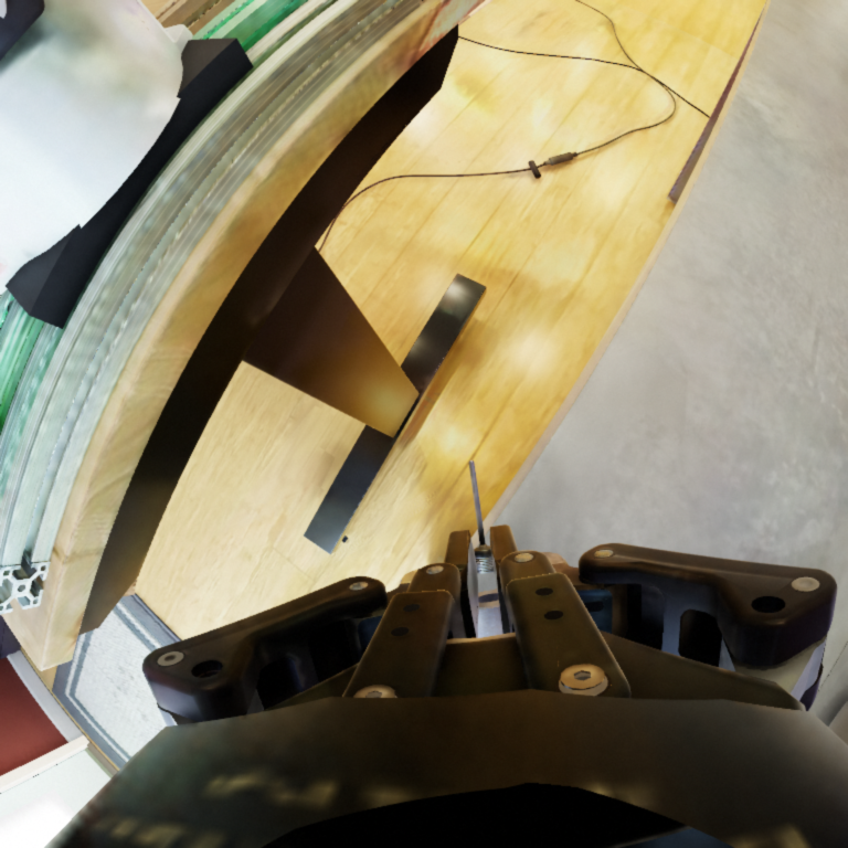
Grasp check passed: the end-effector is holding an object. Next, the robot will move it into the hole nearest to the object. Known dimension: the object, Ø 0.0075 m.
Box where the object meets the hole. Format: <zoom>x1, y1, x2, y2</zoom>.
<zoom>410, 470, 600, 660</zoom>
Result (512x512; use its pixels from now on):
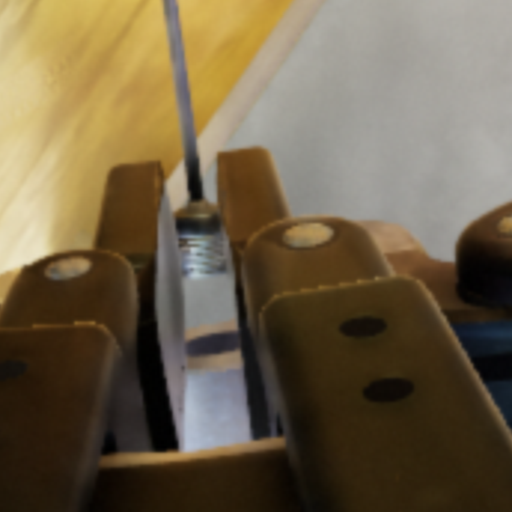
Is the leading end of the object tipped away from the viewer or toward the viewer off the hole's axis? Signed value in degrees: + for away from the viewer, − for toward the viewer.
+3
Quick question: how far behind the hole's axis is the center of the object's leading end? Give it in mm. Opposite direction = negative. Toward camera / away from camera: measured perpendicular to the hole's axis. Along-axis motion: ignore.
-5.4
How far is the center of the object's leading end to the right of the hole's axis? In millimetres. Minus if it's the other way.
0.0
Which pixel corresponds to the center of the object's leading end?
(206, 271)
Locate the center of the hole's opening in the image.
(217, 343)
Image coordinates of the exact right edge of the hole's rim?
(258, 336)
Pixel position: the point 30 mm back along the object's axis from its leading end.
(175, 39)
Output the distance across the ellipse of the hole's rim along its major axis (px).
84 px
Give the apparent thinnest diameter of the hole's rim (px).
21 px
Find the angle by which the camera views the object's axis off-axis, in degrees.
76°
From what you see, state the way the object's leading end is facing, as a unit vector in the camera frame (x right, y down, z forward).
[0.14, 0.98, -0.11]
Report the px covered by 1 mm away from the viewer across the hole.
1.9
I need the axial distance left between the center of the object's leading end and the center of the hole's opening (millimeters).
11.1 mm
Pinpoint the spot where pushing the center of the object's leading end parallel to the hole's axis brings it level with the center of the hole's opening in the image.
(219, 353)
